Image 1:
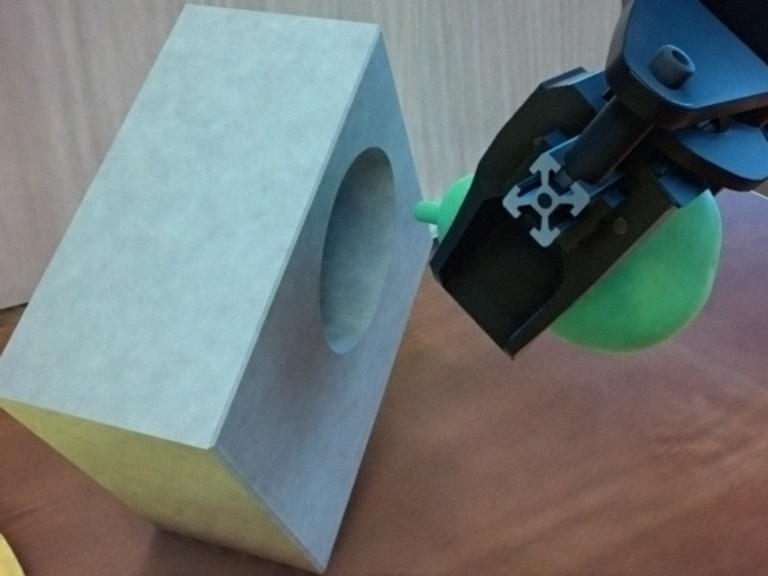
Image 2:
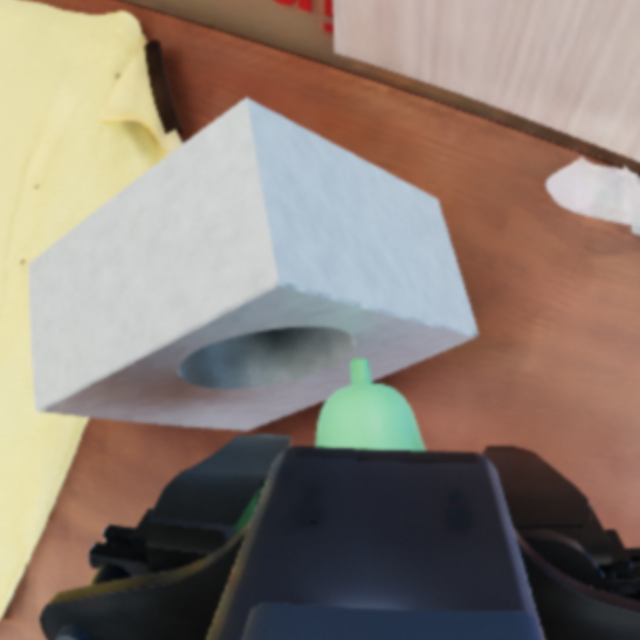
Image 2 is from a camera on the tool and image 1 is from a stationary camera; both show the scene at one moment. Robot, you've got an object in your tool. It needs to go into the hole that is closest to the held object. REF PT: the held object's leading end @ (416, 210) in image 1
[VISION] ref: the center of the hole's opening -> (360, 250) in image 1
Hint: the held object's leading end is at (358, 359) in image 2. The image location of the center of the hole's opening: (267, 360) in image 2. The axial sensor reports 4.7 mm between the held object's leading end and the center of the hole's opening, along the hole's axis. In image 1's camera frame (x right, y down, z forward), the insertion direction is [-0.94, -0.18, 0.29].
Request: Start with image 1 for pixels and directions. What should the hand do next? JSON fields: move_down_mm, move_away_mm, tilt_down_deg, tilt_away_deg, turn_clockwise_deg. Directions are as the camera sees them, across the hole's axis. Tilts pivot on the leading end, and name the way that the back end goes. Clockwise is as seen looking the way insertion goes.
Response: {"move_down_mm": 9.7, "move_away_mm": -17.5, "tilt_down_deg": -1, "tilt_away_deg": 7, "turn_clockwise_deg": 0}
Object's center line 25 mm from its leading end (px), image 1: (530, 231)
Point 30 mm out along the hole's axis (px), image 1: (512, 277)
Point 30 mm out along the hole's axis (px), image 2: (293, 491)
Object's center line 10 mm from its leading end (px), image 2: (363, 403)
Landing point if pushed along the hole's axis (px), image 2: (354, 340)
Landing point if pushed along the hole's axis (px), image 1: (395, 207)
